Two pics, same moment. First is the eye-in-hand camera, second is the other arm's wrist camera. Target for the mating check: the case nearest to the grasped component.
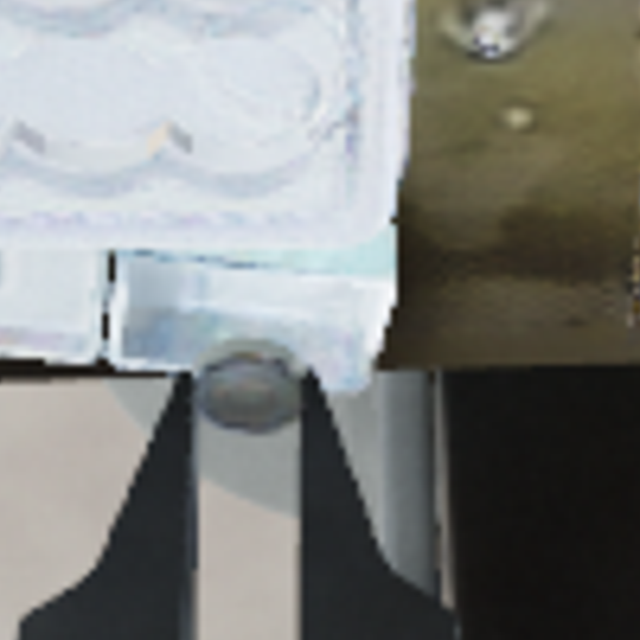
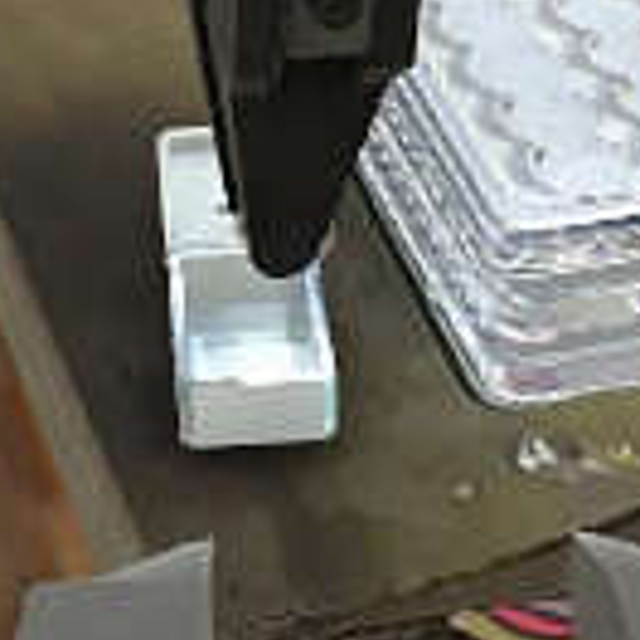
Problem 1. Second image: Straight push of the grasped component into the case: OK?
No. Swing the grasped component's back end 3° left, pivoting on its leading end. Shift the grasped component 3.9 mm left. Then guide it straight in.

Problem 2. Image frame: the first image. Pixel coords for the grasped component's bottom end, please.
(249, 373)

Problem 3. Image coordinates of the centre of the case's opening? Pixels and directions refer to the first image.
(247, 324)

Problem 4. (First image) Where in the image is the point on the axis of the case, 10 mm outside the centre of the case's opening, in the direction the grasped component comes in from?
(244, 402)

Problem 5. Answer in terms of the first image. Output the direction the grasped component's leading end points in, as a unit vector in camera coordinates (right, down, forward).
[-0.02, -0.76, 0.65]

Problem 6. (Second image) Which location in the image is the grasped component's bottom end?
(282, 242)

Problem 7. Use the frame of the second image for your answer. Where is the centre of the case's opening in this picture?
(249, 313)

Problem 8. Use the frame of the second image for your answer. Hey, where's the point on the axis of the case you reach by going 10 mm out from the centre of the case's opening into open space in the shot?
(249, 242)

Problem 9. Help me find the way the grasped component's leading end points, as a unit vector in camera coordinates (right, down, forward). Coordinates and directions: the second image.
[-0.08, 0.88, 0.47]

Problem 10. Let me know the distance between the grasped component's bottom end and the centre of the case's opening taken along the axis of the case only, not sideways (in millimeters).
9.6 mm

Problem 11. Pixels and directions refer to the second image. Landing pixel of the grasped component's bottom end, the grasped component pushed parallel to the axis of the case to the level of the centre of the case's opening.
(283, 310)

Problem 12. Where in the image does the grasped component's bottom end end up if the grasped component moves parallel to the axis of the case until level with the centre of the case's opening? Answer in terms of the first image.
(252, 298)

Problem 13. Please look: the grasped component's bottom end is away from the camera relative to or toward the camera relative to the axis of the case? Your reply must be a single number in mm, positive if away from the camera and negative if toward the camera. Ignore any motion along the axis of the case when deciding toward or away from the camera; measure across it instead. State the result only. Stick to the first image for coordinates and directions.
-3.9

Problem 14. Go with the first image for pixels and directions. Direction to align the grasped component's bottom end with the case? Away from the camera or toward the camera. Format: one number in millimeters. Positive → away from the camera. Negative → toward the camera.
3.9
